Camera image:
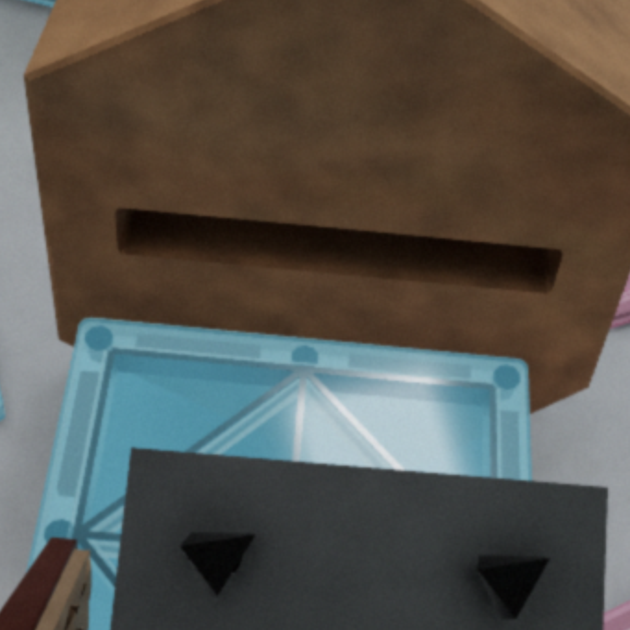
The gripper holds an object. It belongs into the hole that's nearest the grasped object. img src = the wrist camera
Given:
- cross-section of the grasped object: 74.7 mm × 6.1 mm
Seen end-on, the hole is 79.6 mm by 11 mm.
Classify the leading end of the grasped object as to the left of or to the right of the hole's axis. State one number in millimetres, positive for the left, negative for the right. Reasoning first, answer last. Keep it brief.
Leading end at (305, 345), hole at (338, 251)
Gap along the axis ≈ 21.1 mm
Pushed straight in, it lands at (313, 261)
Its miss has a component of 24.3 px to the left
Scale that way ≈ 5.54 px/mm
Offset = 24.3 / 5.54 = 4.4 mm
Final answer: 4.4
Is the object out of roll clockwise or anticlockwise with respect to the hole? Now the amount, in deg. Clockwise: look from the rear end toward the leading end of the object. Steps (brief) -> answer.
Across its leading end, its midline runs from (86, 324) to (520, 366)
Matched to the hole, that would run from (86, 326) to (521, 364)
So it's rolled about 1° clockwise
Final answer: Clockwise, 1°
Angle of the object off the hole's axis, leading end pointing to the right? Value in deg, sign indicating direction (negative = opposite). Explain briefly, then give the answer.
Leading end at (305, 345)
10 mm back along its center line: (301, 398)
If it were straight, that would be at (301, 389)
The difference has a component of 0.0 px to the left
At about 6.15 px/mm, that's 0.0 / 6.15 = 0.0 mm
Its rear end leans asin(0.0 / 10) = 0° that way
Final answer: 0
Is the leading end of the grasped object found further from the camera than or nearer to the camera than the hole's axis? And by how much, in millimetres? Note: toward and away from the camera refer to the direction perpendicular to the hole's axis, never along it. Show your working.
Leading end at (305, 345), hole at (338, 251)
Gap along the axis ≈ 21.1 mm
Pushed straight in, it lands at (313, 261)
Its miss has a component of 11.5 px further from the camera
Scale that way ≈ 4.13 px/mm
Offset = 11.5 / 4.13 = 2.8 mm
Final answer: Further, 2.8 mm
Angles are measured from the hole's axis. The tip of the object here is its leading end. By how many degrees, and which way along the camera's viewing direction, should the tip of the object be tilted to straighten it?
13° away from the camera
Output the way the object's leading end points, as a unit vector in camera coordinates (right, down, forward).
[0.06, -0.85, 0.53]
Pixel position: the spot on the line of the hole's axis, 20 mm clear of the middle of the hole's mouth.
(333, 331)
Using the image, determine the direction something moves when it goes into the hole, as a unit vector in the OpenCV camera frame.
[0.04, -0.71, 0.71]
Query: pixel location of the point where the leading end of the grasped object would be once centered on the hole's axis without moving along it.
(332, 335)
